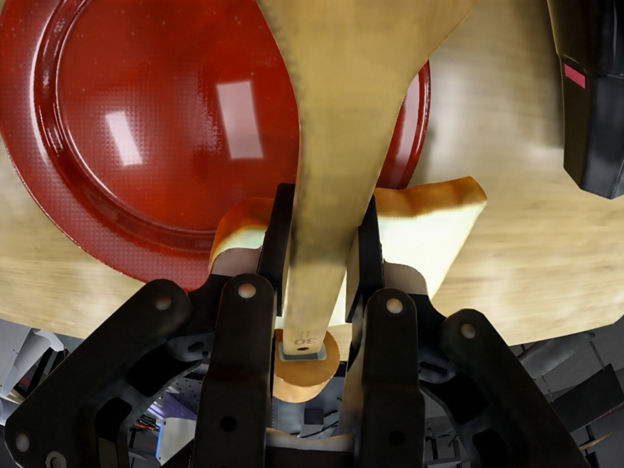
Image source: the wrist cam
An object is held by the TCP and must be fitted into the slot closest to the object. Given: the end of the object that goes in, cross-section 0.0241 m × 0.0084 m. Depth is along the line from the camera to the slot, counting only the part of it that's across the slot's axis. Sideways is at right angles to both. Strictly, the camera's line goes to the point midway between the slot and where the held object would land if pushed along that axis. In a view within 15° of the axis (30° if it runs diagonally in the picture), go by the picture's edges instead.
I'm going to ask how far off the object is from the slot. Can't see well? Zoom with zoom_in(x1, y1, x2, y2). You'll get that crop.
zoom_in(230, 270, 350, 390)
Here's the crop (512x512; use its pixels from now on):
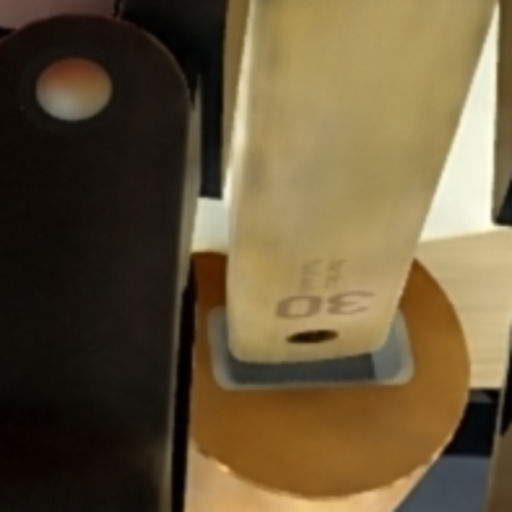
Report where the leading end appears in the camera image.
[305, 339]
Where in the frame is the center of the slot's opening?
[311, 345]
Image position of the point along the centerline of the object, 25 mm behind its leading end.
[314, 290]
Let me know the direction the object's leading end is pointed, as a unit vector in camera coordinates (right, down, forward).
[-0.08, 0.60, 0.80]
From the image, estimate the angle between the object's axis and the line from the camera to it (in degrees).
17°
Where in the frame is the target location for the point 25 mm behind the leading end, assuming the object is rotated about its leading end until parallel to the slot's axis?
[345, 260]
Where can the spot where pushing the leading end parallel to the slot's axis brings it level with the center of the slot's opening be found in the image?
[302, 344]
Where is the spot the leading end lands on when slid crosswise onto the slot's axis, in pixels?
[314, 340]
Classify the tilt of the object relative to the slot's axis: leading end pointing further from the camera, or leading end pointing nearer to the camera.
Further
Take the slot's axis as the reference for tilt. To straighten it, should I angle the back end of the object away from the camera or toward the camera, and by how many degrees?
Away from the camera, 15 degrees
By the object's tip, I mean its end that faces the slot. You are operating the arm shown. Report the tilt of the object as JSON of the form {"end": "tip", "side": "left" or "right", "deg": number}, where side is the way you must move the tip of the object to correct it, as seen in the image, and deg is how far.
{"end": "tip", "side": "left", "deg": 5}
